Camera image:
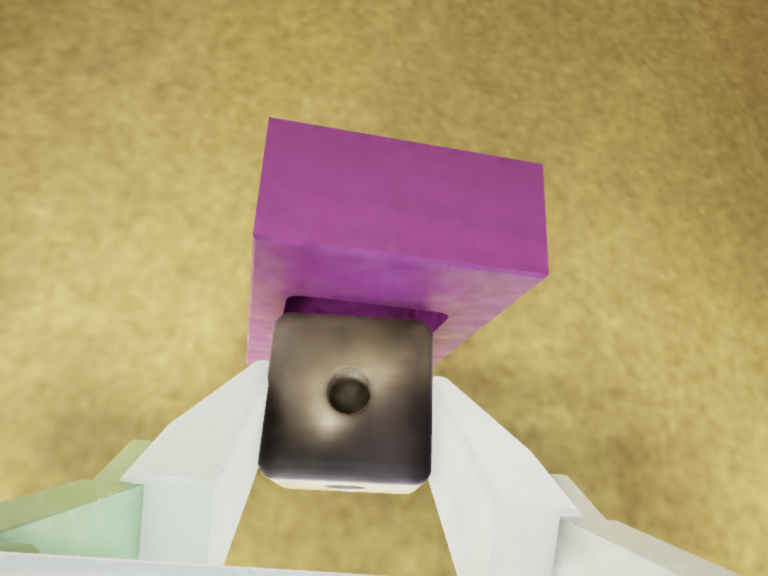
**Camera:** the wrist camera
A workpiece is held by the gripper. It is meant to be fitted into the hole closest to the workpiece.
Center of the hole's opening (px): x=357, y=328
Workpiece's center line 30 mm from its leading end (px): x=346, y=464
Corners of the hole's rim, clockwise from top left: x=287, y=294, x=452, y=313, x=410, y=354, x=277, y=340
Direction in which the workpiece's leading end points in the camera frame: [0.04, -0.93, 0.37]
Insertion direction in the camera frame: [0.05, -0.93, 0.36]
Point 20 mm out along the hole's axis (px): x=351, y=409
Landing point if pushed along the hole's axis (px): x=355, y=325

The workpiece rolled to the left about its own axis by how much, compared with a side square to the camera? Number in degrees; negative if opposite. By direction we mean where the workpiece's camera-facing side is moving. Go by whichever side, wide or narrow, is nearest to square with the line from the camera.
2

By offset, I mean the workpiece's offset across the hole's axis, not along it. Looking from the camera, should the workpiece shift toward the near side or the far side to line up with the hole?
Far side

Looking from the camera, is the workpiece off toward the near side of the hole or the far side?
Near side

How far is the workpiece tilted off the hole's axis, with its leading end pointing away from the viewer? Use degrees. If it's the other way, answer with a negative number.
1

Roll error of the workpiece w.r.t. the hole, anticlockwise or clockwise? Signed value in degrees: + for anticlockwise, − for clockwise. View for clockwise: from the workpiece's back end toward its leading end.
11

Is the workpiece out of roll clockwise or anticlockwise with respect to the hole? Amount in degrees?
Anticlockwise, 11°

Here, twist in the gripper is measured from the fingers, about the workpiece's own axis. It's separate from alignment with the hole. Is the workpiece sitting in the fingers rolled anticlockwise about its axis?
Yes

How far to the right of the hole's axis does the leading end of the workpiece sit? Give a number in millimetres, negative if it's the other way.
-0.4
